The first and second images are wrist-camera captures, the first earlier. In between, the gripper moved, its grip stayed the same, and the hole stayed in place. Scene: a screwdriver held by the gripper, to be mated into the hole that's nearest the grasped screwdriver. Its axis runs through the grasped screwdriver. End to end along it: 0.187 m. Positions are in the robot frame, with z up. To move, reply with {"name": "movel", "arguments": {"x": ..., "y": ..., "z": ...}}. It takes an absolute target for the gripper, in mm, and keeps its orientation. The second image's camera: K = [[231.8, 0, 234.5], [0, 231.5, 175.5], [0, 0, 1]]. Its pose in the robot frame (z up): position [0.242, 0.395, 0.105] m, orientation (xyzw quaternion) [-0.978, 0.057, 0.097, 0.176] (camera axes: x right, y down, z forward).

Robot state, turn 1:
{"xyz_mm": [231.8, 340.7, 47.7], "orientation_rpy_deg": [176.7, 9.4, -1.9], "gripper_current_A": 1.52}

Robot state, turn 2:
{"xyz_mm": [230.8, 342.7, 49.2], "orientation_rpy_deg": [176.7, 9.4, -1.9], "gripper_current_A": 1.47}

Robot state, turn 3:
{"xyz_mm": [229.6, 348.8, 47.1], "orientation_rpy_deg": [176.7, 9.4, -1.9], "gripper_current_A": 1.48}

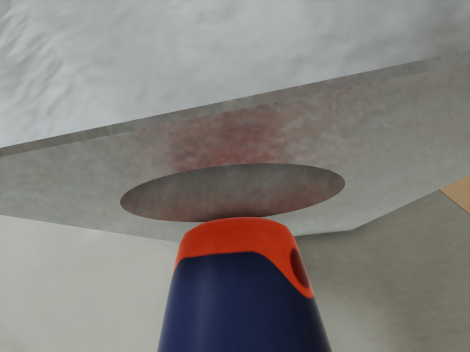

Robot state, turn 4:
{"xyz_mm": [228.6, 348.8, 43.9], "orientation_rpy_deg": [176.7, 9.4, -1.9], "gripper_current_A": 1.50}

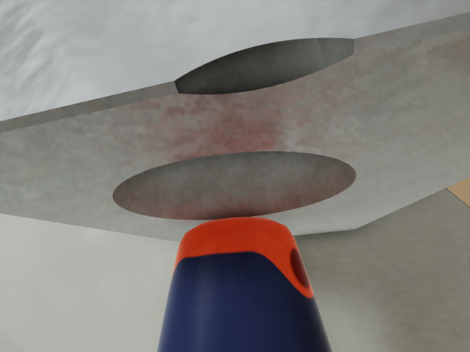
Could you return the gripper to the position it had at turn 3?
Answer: {"name": "movel", "arguments": {"x": 229.6, "y": 348.8, "z": 47.1}}
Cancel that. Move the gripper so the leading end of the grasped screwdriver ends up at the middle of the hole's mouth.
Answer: {"name": "movel", "arguments": {"x": 231.9, "y": 350.9, "z": 59.3}}
